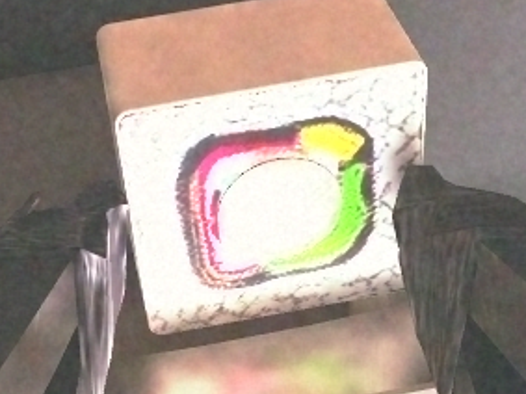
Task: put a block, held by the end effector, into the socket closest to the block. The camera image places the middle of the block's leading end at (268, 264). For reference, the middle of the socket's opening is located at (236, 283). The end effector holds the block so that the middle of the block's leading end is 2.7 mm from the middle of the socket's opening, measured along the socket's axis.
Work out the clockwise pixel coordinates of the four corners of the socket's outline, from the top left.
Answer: (92, 259), (346, 212), (394, 309), (111, 363)
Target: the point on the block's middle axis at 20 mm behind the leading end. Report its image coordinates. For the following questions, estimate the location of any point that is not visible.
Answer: (262, 150)
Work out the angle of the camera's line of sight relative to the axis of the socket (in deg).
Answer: 51 degrees
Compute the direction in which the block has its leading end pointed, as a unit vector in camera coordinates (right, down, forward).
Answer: [0.08, 0.76, 0.65]
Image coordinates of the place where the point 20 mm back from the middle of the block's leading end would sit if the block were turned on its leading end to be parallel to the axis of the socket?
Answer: (260, 145)
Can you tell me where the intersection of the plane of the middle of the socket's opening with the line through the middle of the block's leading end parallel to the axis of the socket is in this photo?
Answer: (270, 279)
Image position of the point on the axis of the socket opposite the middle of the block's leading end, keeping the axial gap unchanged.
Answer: (235, 268)
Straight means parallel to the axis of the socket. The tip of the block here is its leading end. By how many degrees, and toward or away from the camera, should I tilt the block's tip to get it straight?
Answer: 4 degrees, toward the camera.
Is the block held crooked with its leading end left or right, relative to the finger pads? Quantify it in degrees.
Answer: Right, 4 degrees
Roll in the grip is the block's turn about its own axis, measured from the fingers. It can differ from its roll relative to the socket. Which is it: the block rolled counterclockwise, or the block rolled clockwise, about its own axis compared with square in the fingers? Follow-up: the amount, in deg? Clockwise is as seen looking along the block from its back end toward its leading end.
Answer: Counterclockwise, 9 degrees
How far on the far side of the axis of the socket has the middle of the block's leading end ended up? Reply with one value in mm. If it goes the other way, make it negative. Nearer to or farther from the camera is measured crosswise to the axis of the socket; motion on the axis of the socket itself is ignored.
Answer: +0.3
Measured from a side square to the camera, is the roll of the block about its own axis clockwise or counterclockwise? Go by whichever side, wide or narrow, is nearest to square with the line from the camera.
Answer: Counterclockwise
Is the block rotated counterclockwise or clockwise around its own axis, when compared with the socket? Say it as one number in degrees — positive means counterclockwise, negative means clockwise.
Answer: -1
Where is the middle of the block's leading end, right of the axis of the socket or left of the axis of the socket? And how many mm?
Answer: Right, 4.8 mm
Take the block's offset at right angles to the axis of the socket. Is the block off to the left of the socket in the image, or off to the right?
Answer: It's off to the right.
